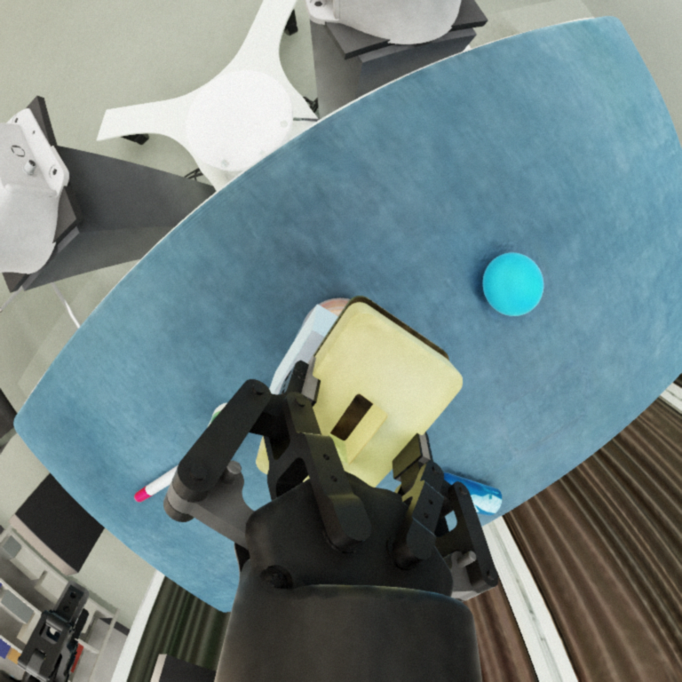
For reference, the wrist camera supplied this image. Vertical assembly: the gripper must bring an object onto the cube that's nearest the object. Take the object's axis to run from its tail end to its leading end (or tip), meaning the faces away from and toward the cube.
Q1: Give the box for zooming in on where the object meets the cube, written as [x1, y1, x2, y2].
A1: [160, 250, 460, 550]
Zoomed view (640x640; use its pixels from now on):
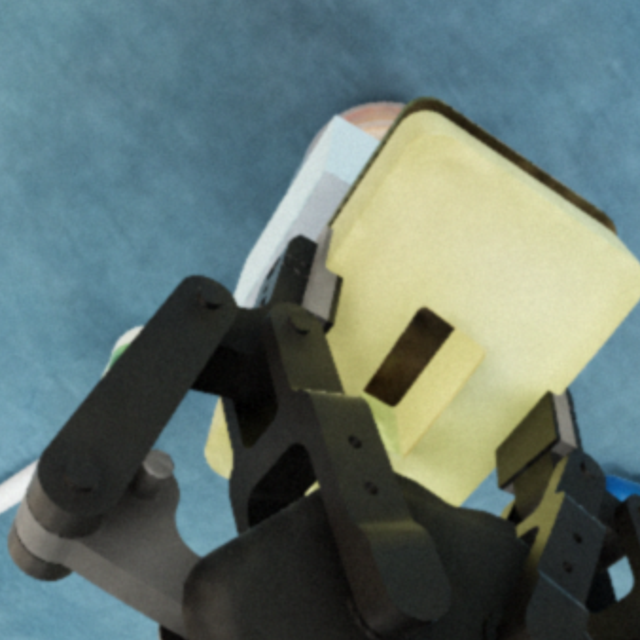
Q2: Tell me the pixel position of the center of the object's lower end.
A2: [409, 316]
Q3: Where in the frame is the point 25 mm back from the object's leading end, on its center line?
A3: [416, 365]
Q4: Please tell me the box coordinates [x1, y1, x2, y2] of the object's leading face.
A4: [212, 84, 622, 488]
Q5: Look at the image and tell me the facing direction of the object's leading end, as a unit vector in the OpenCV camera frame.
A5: [-0.03, -0.33, 0.94]
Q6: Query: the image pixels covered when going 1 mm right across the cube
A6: 3.3
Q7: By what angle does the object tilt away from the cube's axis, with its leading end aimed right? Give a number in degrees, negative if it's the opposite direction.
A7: 0
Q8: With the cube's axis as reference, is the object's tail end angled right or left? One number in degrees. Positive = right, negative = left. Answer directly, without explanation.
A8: 0
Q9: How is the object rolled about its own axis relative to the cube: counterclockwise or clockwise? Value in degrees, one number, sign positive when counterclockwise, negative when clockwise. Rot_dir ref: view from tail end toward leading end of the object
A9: -1
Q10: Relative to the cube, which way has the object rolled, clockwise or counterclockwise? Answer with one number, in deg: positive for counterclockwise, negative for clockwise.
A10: -1
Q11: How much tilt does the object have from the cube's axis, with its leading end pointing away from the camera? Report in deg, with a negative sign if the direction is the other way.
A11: 0
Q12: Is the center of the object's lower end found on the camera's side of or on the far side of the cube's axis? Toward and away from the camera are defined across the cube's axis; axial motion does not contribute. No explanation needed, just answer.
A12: camera's side
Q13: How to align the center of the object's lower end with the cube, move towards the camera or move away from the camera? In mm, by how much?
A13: away, 10.1 mm
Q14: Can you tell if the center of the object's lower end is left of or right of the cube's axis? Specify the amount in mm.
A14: right, 12.8 mm
